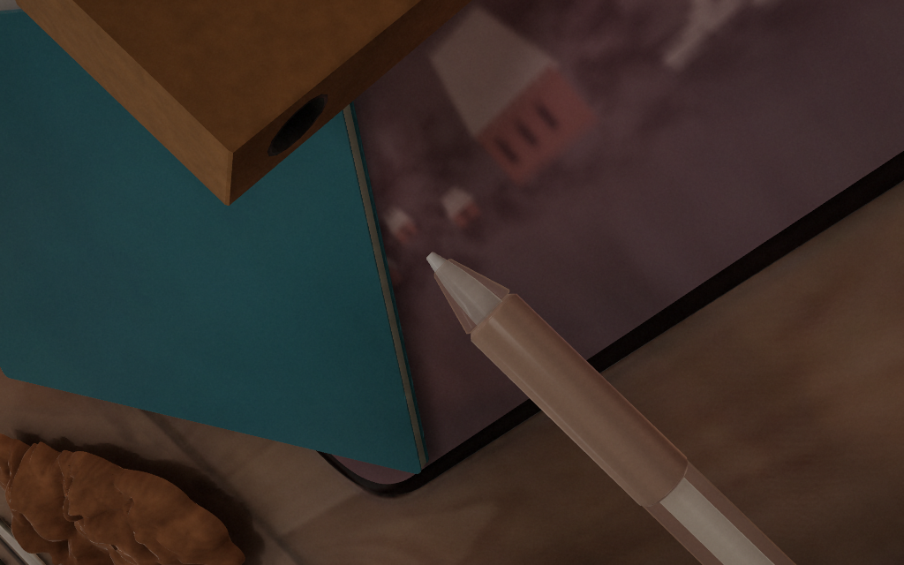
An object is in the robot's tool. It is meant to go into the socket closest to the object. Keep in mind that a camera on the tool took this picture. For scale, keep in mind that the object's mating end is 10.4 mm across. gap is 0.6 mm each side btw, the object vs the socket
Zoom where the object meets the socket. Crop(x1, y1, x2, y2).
crop(160, 10, 570, 420)
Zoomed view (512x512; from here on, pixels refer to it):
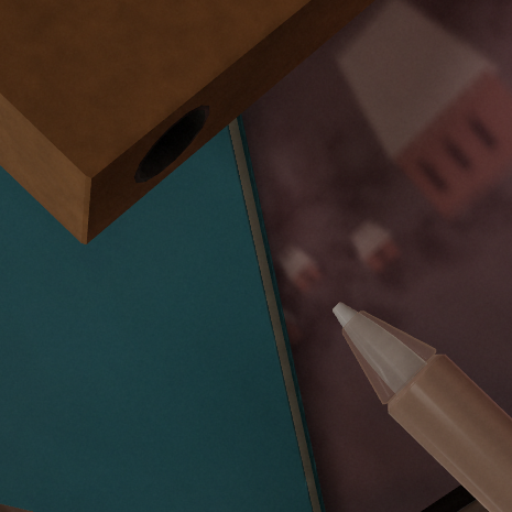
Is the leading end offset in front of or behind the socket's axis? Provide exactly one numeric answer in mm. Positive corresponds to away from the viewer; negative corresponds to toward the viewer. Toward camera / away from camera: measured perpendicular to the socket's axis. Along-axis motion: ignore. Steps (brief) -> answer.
Leading end at (336, 306), socket at (172, 144)
Gap along the axis ≈ 28.5 mm
Pushed straight in, it lands at (175, 149)
Its miss has a component of 5.7 px away from the viewer
Scale that way ≈ 2.0 px/mm
Offset = 5.7 / 2.0 = 2.8 mm
Answer: 2.8
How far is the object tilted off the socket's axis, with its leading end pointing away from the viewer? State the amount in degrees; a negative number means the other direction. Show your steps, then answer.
If it were straight, the object would be seen about 89° from end-on
It's seen about 83° from end-on
Its back end leans 89 - 83 = 6° toward the viewer, so its leading end points away from the viewer
Answer: 6
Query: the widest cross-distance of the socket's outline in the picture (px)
92 px
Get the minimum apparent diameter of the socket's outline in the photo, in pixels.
24 px
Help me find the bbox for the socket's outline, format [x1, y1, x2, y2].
[138, 109, 205, 178]
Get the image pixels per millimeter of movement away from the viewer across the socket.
2.0
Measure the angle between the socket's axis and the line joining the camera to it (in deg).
76°
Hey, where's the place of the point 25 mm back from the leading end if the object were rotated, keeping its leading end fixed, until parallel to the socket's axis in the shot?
(475, 441)
